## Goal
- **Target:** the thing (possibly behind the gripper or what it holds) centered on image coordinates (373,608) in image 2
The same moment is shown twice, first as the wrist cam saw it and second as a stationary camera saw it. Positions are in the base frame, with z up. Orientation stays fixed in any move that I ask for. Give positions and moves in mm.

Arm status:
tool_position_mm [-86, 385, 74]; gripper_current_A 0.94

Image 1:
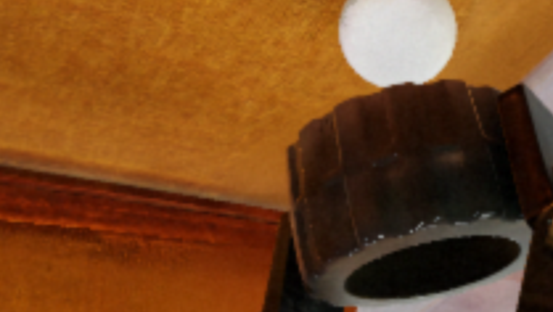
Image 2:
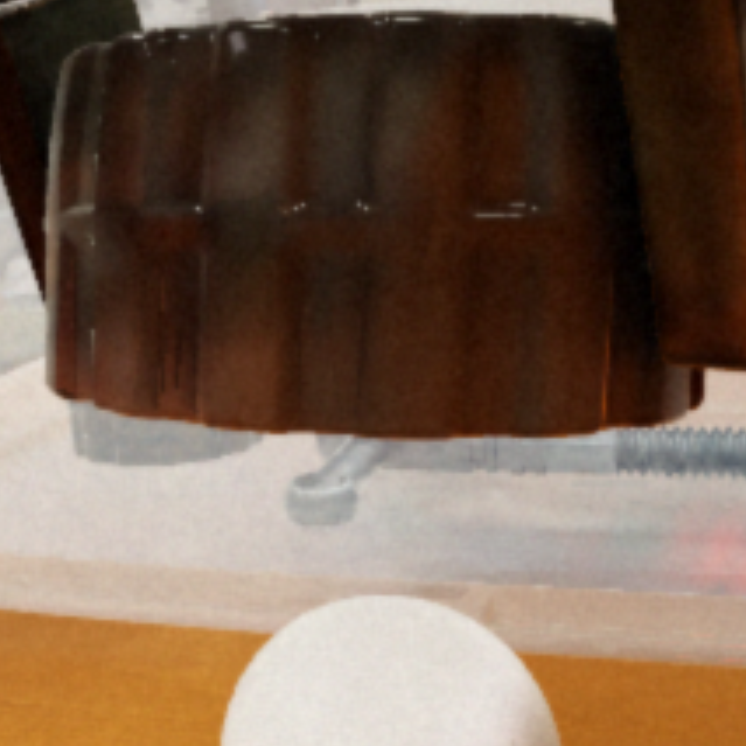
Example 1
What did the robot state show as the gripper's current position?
[-86, 385, 74]

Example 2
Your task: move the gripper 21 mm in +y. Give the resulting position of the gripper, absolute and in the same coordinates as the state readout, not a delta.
[-86, 406, 74]
